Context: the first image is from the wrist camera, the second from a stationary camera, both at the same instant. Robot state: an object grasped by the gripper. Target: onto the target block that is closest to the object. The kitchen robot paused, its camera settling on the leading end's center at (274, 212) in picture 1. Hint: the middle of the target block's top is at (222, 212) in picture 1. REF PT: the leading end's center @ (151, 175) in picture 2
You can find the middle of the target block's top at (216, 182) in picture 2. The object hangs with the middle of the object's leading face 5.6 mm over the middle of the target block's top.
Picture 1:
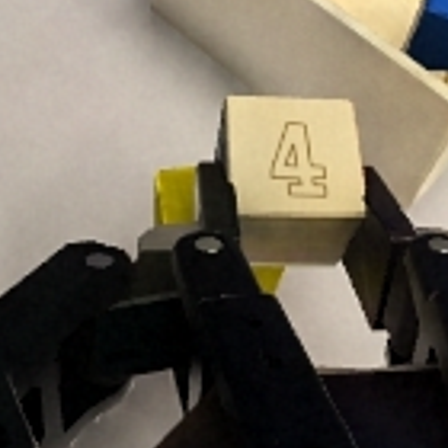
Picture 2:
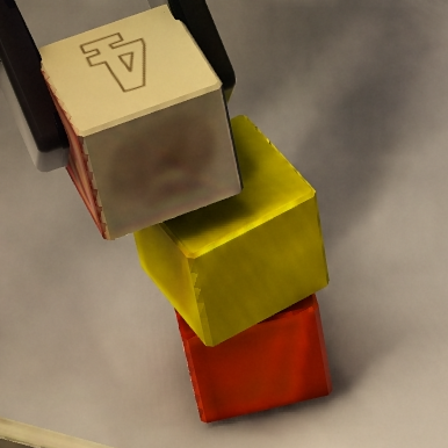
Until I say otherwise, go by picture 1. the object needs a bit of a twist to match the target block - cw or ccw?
ccw
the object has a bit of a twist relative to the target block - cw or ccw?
cw
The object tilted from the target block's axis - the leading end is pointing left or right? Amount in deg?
left, 1 degree
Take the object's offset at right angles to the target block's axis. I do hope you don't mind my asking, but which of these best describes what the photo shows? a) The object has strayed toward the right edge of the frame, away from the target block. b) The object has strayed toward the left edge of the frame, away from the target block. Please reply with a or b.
a
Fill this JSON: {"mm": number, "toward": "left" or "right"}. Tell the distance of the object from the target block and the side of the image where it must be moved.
{"mm": 12.6, "toward": "left"}
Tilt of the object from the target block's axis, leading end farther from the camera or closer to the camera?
farther
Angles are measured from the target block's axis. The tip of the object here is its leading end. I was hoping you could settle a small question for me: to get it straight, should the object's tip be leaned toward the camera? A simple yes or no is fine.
Yes
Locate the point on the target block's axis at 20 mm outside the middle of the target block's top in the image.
(230, 171)
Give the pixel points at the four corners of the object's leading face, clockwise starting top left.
(213, 158), (326, 160), (338, 268), (216, 268)
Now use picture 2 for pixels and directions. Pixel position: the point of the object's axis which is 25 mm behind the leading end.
(128, 80)
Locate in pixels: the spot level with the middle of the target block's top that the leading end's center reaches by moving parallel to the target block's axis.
(155, 195)
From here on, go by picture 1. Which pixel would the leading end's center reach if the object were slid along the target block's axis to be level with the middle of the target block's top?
(270, 222)
